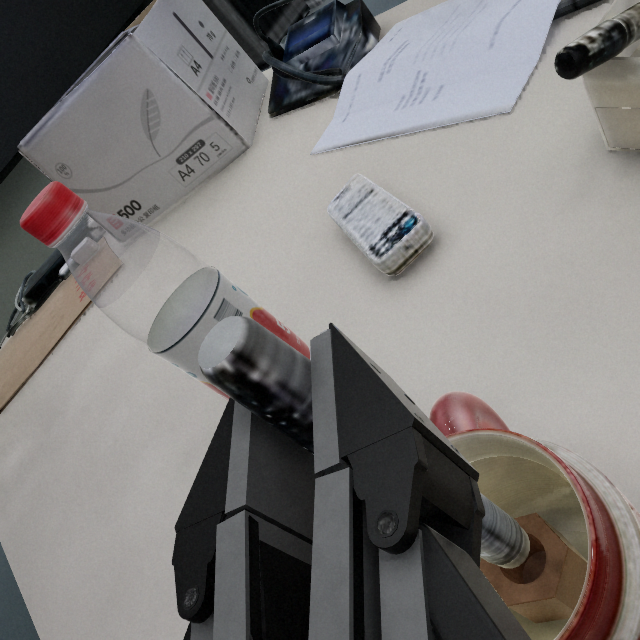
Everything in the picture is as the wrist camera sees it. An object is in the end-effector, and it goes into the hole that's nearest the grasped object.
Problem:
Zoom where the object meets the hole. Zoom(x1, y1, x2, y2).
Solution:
zoom(470, 490, 620, 640)
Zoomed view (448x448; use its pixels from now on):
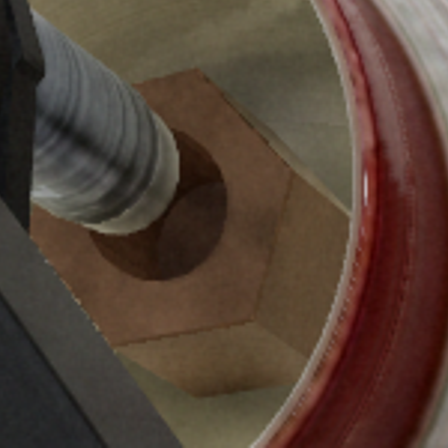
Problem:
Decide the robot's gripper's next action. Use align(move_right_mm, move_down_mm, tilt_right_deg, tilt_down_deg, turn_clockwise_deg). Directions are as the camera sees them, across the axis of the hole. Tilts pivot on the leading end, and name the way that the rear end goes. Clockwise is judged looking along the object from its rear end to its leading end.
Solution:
align(-5.4, -4.8, -1, -2, 0)
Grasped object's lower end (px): x=121, y=169
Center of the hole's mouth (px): x=153, y=201
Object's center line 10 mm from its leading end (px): x=85, y=144
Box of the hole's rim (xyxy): [83, 126, 227, 281]
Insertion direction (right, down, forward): [0.64, 0.55, 0.54]
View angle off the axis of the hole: 29.0 deg
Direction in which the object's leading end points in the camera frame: [0.62, 0.53, 0.57]
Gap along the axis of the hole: 23 mm
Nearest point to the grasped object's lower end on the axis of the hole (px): x=72, y=143
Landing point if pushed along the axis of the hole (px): x=202, y=228
